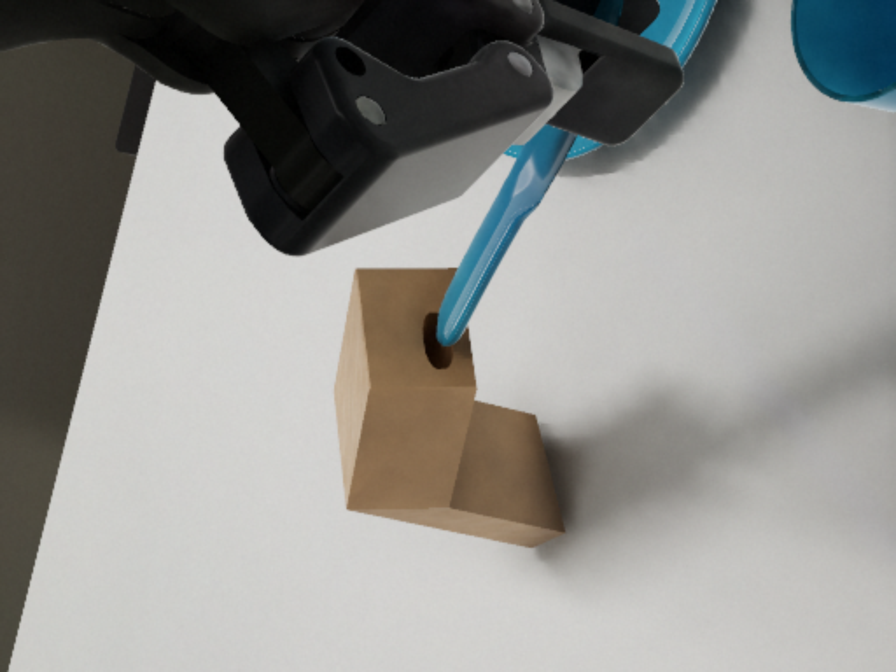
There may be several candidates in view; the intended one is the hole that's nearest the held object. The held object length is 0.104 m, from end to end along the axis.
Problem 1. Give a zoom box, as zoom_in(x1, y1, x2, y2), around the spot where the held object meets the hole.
zoom_in(330, 180, 580, 430)
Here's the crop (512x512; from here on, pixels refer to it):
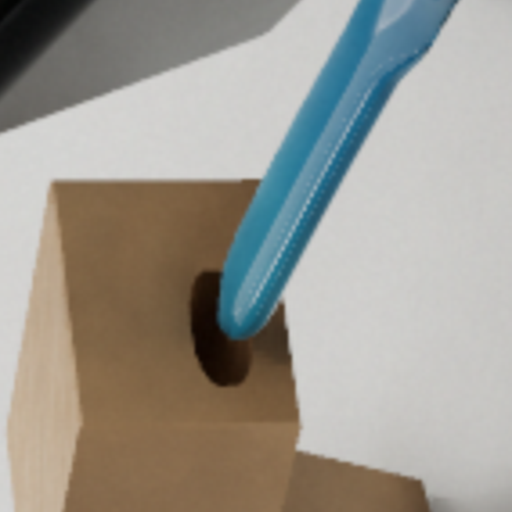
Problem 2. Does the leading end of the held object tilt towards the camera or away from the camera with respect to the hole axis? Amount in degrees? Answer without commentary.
Towards, 3.9 deg
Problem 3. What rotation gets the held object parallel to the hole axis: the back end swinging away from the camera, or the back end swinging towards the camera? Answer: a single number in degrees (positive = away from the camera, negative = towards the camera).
-3.9
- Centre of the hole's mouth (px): x=220, y=328
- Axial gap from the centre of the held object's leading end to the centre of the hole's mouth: 0.8 mm
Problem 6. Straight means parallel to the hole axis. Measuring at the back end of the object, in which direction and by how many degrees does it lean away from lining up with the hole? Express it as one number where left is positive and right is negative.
-10.7°
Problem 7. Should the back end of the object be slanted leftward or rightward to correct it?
It should be slanted leftward.
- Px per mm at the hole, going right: 10.2
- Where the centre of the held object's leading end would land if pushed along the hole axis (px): x=226, y=326
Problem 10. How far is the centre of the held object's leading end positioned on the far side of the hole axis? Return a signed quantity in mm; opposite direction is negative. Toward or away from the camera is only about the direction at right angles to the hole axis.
0.4
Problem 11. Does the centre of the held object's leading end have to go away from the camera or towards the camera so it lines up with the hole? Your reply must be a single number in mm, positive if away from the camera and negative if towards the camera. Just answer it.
-0.4
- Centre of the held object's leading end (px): x=227, y=321
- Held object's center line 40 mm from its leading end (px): x=364, y=67
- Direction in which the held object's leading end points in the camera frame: [-0.32, 0.60, 0.73]
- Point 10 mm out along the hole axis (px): x=233, y=266
